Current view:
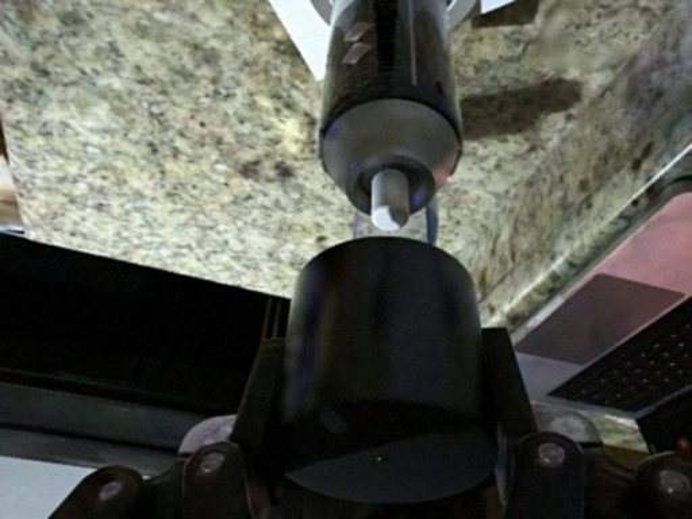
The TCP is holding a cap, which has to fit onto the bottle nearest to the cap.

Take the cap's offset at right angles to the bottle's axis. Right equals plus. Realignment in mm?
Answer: 2 mm
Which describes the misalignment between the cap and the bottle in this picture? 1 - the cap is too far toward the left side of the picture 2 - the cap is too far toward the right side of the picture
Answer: 1
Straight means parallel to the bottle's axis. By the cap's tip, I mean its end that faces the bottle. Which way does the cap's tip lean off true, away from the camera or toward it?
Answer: Away
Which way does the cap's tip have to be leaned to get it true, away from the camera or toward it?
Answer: Toward
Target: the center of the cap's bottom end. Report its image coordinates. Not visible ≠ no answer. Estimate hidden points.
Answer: [383, 302]
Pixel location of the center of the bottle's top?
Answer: [389, 220]
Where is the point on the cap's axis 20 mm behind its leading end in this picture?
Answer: [383, 361]
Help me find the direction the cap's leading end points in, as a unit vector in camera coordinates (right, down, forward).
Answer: [0.05, -0.71, 0.70]
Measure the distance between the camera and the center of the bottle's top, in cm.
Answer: 17.8 cm
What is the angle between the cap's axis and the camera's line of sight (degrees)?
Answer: 50°
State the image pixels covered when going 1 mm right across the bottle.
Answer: 3.2
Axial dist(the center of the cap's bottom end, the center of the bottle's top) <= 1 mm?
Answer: no
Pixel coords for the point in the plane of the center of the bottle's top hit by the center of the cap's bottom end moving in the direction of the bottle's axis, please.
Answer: [383, 219]
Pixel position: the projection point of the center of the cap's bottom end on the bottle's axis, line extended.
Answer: [390, 302]
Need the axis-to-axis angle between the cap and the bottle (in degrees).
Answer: 7°
